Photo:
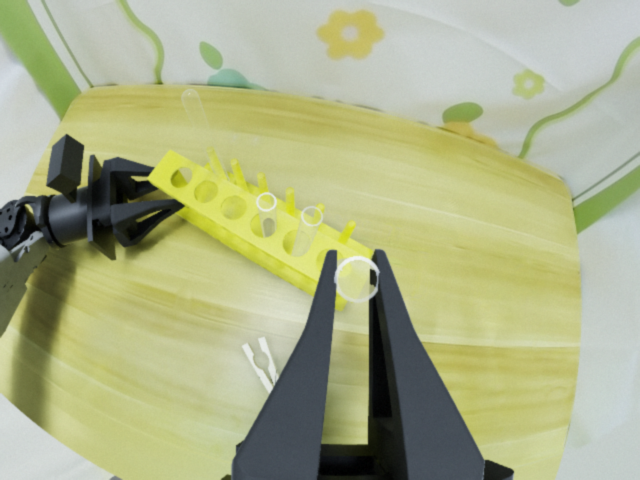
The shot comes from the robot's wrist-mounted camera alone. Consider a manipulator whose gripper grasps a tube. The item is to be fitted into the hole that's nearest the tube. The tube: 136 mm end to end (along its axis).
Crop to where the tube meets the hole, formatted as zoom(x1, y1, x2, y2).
zoom(310, 220, 410, 320)
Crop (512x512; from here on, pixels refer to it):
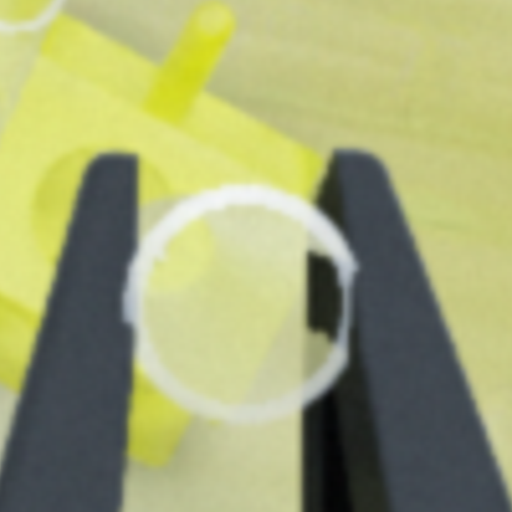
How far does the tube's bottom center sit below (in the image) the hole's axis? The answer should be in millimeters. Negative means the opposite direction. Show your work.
Bottom at (164, 245), hole at (105, 216)
Gap along the axis ≈ 8.4 mm
Pushed straight in, it lands at (156, 256)
Its miss has a component of 39.2 px toward the bottom of the picture
Scale that way ≈ 6.14 px/mm
Offset = 39.2 / 6.14 = 6.4 mm
So: 6.4
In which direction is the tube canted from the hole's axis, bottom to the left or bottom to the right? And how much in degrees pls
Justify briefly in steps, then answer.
Bottom at (164, 245)
50 mm back along its center line: (180, 256)
If it were straight, that would be at (231, 162)
The difference has a component of 51.1 px to the left
At about 8.15 px/mm, that's 51.1 / 8.15 = 6.3 mm
Its back end leans asin(6.3 / 50) = 7° that way, so its bottom points to the right
So: right, 7°
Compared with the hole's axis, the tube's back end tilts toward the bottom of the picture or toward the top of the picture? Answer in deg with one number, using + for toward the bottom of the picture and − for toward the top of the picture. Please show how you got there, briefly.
Bottom at (164, 245)
50 mm back along its center line: (180, 256)
If it were straight, that would be at (231, 162)
The difference has a component of 91.6 px toward the bottom of the picture
At about 8.1 px/mm, that's 91.6 / 8.1 = 11.3 mm
Its back end leans asin(11.3 / 50) = 13° that way, so its bottom points toward the top of the picture
So: 13
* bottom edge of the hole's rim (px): (106, 287)
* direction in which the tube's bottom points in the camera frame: [0.04, 0.07, 1.00]
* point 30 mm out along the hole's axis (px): (131, 169)
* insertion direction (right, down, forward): [-0.09, 0.29, 0.95]
